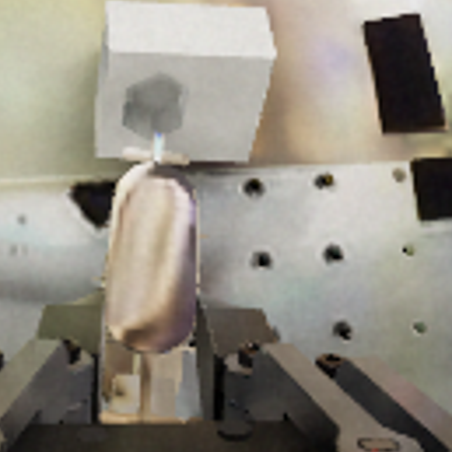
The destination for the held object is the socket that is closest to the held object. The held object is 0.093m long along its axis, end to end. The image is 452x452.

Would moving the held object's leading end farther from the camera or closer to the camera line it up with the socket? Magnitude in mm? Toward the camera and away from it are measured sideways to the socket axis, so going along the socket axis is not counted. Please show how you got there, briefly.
Leading end at x=154, y=149, socket at x=155, y=107
Gap along the axis ≈ 20.4 mm
Pushed straight in, it lands at x=150, y=98
Its miss has a component of 9.3 px closer to the camera
Scale that way ≈ 2.38 px/mm
Offset = 9.3 / 2.38 = 3.9 mm
Answer: Farther, 3.9 mm

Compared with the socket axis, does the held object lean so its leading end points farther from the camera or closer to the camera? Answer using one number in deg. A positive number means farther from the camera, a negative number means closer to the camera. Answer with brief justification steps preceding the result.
If it were straight, the held object would be seen about 47° from end-on
It's seen about 48° from end-on
Its tail end leans 48 - 47 = 1° farther from the camera, so its leading end points closer to the camera
Answer: -1

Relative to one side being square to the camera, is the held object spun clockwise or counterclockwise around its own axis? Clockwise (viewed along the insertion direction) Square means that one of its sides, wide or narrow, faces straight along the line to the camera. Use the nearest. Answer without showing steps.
Clockwise
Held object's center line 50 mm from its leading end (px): x=146, y=302
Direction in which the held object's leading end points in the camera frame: [0.04, -0.68, 0.73]
